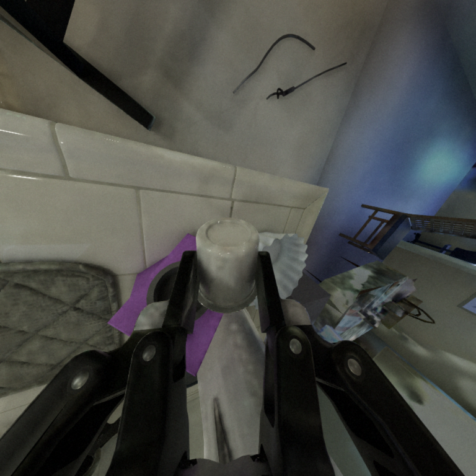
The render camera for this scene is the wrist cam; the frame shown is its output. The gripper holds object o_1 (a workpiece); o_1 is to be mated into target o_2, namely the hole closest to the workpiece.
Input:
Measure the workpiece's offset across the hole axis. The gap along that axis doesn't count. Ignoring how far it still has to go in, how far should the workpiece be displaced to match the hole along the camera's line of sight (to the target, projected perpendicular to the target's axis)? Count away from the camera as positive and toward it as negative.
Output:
+14.5 mm
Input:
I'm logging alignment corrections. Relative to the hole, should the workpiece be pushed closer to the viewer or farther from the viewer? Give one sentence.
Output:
It should be pushed farther from the viewer.
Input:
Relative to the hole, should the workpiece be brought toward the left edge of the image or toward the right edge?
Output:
It should be brought toward the left edge.
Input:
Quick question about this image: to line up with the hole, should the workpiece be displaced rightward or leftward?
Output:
It should be displaced leftward.
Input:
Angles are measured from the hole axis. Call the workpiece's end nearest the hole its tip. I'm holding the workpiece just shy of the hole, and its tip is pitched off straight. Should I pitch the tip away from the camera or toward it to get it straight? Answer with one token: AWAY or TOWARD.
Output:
AWAY
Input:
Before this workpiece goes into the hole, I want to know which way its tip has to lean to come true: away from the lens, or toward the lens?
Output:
Away from the lens
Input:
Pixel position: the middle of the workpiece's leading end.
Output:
(227, 279)
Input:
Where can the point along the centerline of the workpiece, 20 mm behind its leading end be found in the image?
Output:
(227, 261)
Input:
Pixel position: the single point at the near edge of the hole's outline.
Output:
(185, 317)
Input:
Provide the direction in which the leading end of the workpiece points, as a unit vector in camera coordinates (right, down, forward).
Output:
[-0.07, 0.78, 0.62]
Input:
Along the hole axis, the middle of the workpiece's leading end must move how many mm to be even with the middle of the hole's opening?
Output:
Can't tell exactly from this far: roughly 34 to 50 mm. A closer look would help.
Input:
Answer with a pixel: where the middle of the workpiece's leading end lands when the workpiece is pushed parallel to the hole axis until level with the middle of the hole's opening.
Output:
(223, 293)
